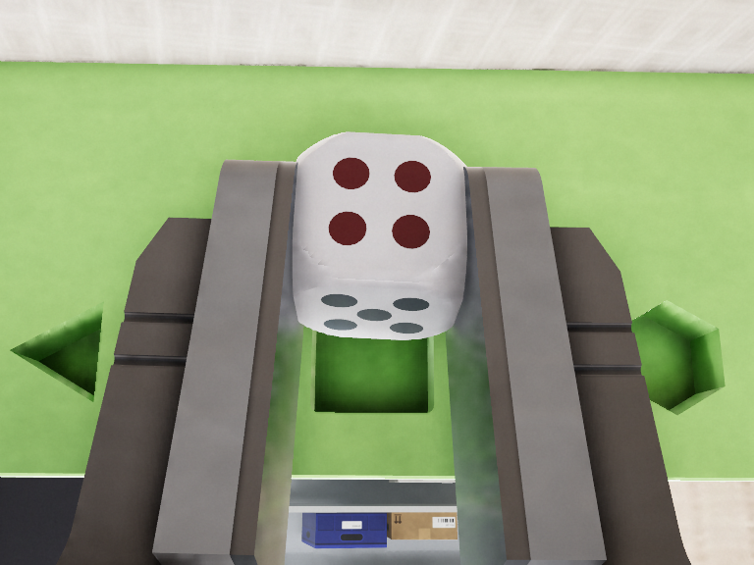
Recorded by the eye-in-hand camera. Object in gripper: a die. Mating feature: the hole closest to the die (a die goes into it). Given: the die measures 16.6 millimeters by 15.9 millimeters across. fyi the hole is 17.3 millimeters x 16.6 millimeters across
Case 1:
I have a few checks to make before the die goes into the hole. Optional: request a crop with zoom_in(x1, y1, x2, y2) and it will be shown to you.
zoom_in(160, 170, 500, 510)
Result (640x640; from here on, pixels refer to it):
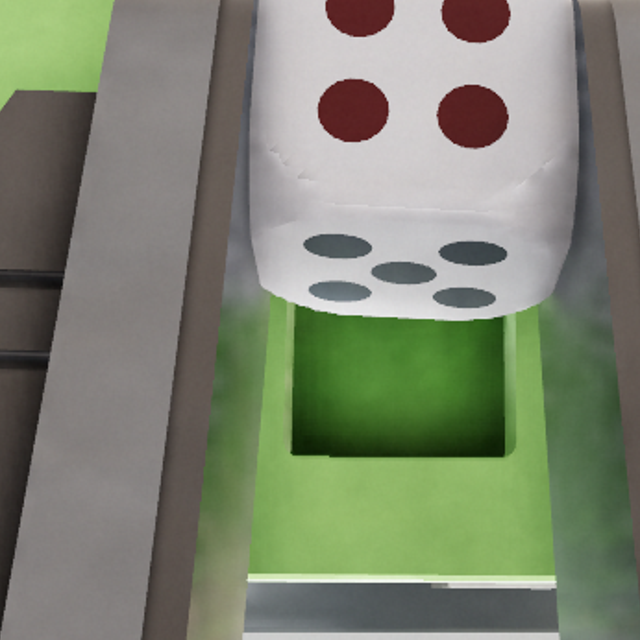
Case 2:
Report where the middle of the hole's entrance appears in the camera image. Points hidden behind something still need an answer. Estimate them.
[400, 346]
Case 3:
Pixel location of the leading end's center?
[406, 195]
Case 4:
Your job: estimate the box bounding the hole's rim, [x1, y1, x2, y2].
[282, 237, 517, 458]
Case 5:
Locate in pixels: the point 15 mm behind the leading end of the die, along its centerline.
[414, 76]
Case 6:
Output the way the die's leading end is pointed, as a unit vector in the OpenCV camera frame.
[-0.03, 0.38, 0.92]
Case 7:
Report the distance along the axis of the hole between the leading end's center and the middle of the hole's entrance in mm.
Hard to tell when looking along the axis: roughly 15 to 27 mm. A side view would help.
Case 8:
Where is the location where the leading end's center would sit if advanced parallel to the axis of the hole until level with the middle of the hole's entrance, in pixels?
[399, 283]
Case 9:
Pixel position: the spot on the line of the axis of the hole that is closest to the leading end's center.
[407, 275]
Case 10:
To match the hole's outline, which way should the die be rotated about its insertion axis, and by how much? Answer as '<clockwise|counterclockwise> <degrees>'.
counterclockwise 2
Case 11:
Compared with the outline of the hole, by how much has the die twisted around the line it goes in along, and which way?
Clockwise, 2°.
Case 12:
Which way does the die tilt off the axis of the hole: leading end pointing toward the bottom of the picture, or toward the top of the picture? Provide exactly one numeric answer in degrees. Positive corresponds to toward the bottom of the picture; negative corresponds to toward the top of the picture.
8
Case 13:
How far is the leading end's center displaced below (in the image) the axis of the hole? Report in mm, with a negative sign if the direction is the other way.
-5
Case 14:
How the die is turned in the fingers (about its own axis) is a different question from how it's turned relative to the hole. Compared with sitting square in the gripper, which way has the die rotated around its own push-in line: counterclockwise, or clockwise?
It has rotated clockwise, by 2 degrees.
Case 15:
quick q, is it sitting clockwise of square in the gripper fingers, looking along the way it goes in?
yes
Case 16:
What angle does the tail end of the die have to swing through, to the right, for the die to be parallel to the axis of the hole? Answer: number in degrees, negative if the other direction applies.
0
